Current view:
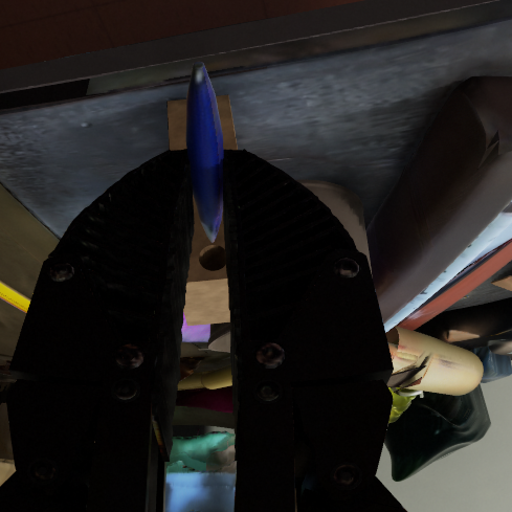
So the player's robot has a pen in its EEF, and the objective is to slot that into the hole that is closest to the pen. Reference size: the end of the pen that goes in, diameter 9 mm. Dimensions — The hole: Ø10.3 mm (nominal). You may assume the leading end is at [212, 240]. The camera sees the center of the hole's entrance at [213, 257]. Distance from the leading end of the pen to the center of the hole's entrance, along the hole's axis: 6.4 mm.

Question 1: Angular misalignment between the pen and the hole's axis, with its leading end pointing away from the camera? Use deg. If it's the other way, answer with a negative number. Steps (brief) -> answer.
If it were straight, the pen would be seen about 26° from end-on
It's seen about 25° from end-on
Its tail end leans 26 - 25 = 1° nearer to the camera, so its leading end points further from the camera
Answer: 1
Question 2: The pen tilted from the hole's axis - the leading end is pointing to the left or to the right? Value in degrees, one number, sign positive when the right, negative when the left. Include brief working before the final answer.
Leading end at [212, 240]
50 mm back along its center line: [206, 161]
If it were straight, that would be at [205, 158]
The difference has a component of 1.2 px to the right
At about 3.79 px/mm, that's 1.2 / 3.79 = 0.3 mm
Its tail end leans asin(0.3 / 50) = 0° that way
Answer: 0
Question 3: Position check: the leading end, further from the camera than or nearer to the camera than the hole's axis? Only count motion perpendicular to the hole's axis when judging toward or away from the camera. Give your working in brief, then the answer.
Leading end at [212, 240], hole at [213, 257]
Gap along the axis ≈ 6.4 mm
Pushed straight in, it lands at [213, 248]
Its miss has a component of 9.1 px further from the camera
Scale that way ≈ 2.5 px/mm
Offset = 9.1 / 2.5 = 3.6 mm
Answer: further
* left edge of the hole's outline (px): [198, 259]
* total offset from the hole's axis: 3.6 mm
